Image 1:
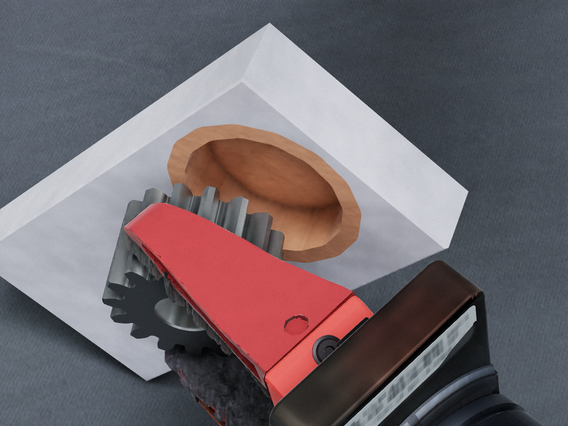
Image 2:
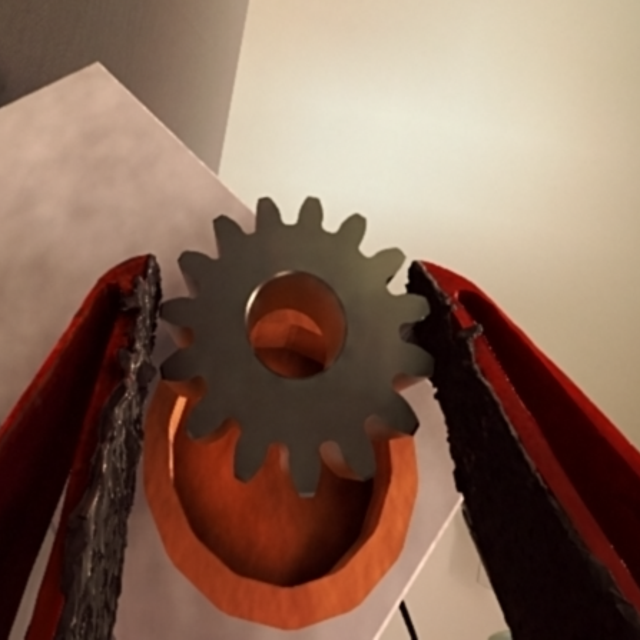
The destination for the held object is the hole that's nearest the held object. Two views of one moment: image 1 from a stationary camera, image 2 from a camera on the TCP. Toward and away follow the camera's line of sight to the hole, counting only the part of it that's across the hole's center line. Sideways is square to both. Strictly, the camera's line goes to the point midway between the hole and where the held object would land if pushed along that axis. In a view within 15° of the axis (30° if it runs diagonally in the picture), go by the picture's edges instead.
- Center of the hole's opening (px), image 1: [263, 196]
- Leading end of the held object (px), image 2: [286, 350]
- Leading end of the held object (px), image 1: [204, 231]
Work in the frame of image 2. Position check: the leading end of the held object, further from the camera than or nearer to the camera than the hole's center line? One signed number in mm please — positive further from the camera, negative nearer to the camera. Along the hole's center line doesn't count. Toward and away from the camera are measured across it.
+10
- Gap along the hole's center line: 15 mm
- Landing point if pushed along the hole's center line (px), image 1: [224, 189]
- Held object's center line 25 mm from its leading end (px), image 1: [185, 313]
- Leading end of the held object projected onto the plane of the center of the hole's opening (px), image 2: [278, 375]
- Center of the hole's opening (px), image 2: [280, 435]
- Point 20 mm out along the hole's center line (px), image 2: [293, 407]
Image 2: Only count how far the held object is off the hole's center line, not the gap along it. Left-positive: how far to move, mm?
-5 mm
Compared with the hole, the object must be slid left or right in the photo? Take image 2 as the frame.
Right
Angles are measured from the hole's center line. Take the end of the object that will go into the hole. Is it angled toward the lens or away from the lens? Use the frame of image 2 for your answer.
Away from the lens
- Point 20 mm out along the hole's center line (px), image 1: [236, 254]
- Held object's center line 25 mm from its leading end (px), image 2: [296, 322]
